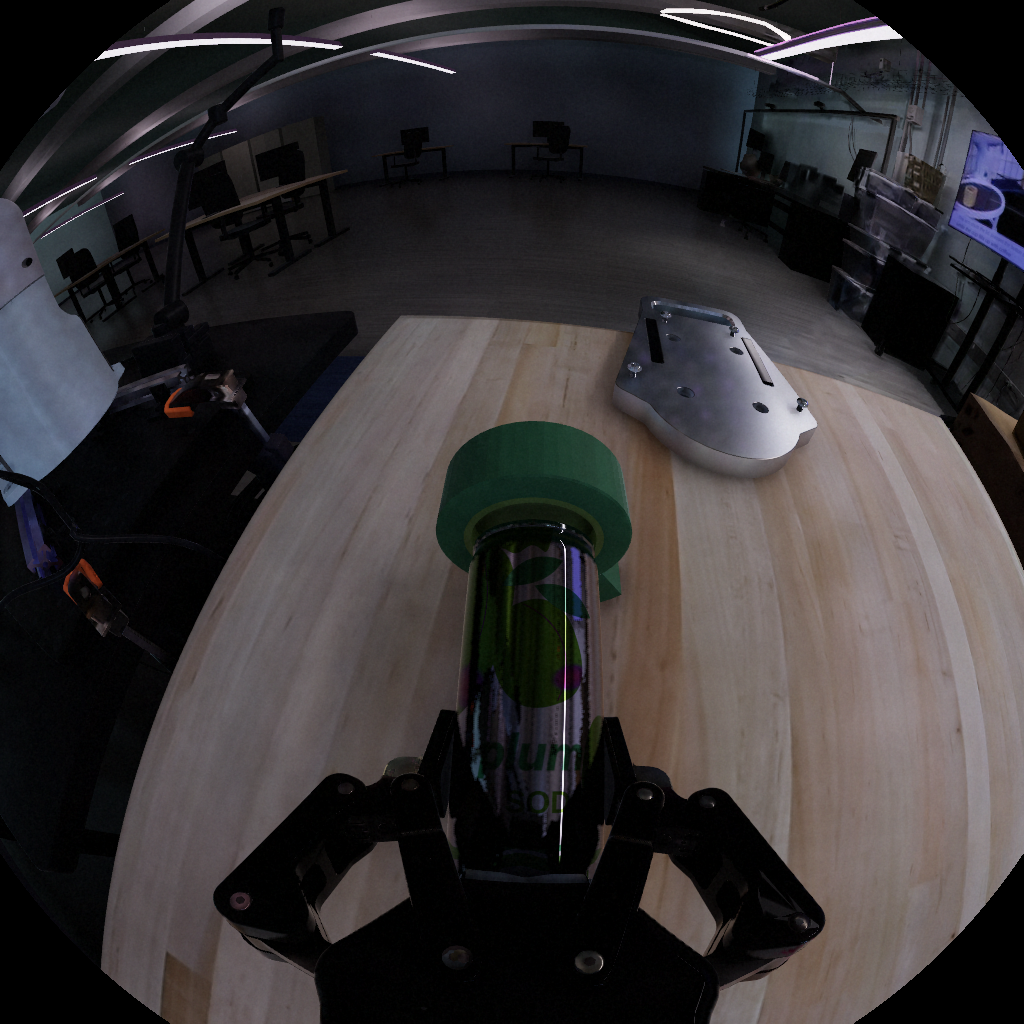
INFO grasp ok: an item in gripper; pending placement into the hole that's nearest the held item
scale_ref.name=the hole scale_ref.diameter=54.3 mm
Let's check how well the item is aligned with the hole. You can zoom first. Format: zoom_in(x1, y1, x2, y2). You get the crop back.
zoom_in(310, 444, 890, 1024)
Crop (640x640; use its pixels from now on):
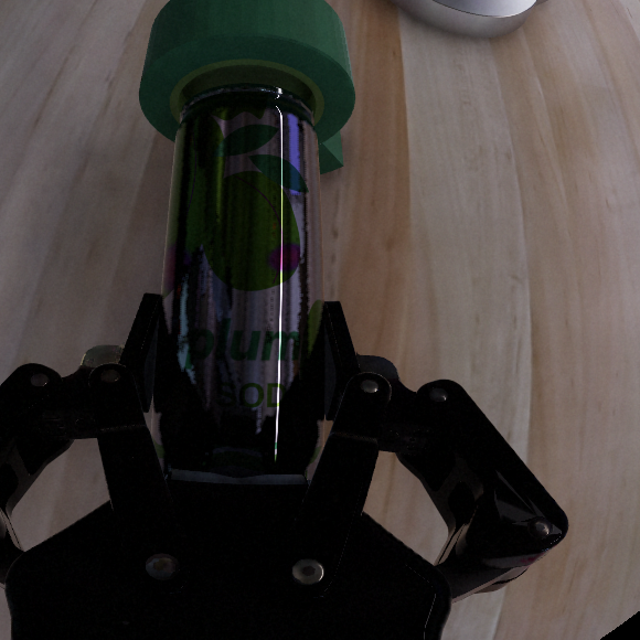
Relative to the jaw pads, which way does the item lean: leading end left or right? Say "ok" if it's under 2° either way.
ok
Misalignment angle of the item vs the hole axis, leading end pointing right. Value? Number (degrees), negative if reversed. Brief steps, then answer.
Leading end at [246, 119]
50 mm back along its center line: [244, 247]
If it were straight, that would be at [243, 244]
The difference has a component of 0.8 px right
At about 2.99 px/mm, that's 0.8 / 2.99 = 0.3 mm
Its back end leans asin(0.3 / 50) = 0° that way
Answer: 0
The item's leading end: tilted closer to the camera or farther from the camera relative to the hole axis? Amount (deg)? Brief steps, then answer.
If it were straight, the item would be seen about 57° from end-on
It's seen about 60° from end-on
Its back end leans 60 - 57 = 3° farther from the camera, so its leading end points closer to the camera
Answer: 3° closer
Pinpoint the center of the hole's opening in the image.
[246, 109]
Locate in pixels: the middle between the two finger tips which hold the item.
[242, 313]
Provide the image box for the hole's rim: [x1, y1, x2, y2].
[177, 65, 316, 144]
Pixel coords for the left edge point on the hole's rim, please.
[177, 108]
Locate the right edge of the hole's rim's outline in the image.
[315, 110]
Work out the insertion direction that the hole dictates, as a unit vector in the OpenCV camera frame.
[0.05, -0.78, 0.63]
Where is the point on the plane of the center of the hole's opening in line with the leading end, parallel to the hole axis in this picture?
[247, 109]
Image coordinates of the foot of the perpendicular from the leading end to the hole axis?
[246, 119]
